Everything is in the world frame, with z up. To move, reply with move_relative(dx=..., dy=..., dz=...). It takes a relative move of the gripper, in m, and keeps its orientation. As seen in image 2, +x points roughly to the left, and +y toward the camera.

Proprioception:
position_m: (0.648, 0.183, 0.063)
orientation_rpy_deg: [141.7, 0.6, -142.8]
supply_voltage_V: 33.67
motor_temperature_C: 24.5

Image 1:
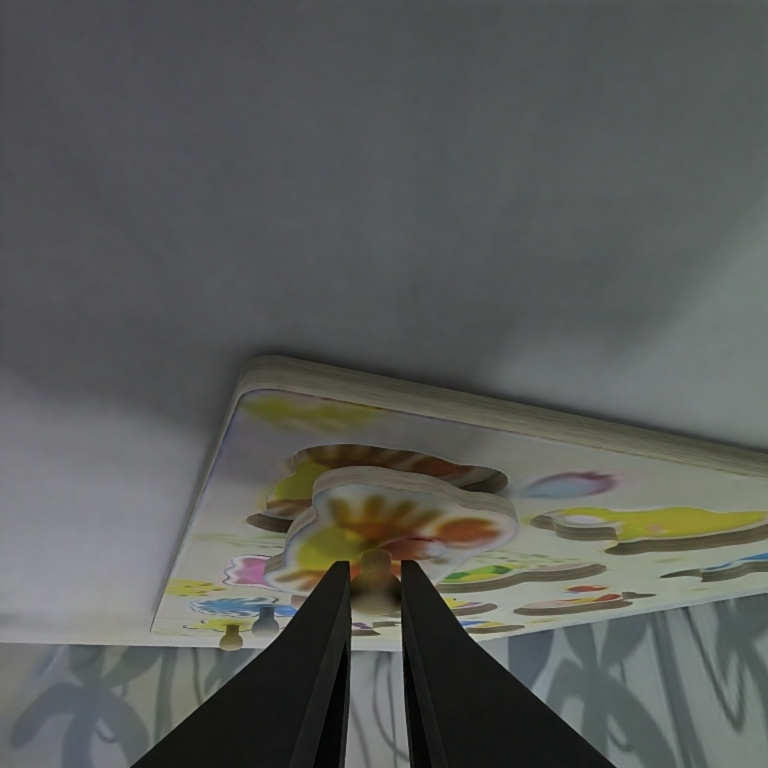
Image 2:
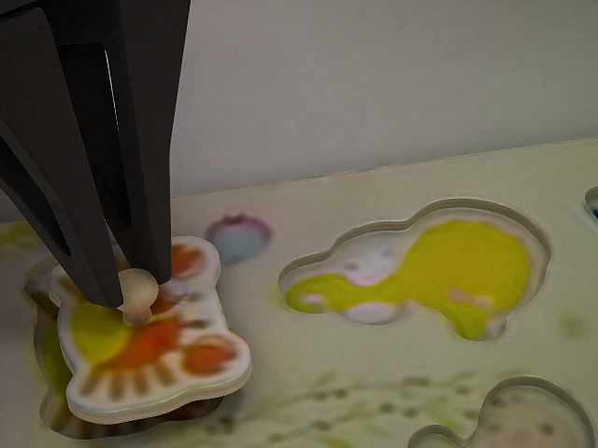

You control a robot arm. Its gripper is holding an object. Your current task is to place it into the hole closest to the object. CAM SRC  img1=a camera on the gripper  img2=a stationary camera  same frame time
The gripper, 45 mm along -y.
move_relative(dx=0.000, dy=-0.045, dz=0.000)

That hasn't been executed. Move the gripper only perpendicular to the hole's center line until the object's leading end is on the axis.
move_relative(dx=0.006, dy=-0.003, dz=0.000)
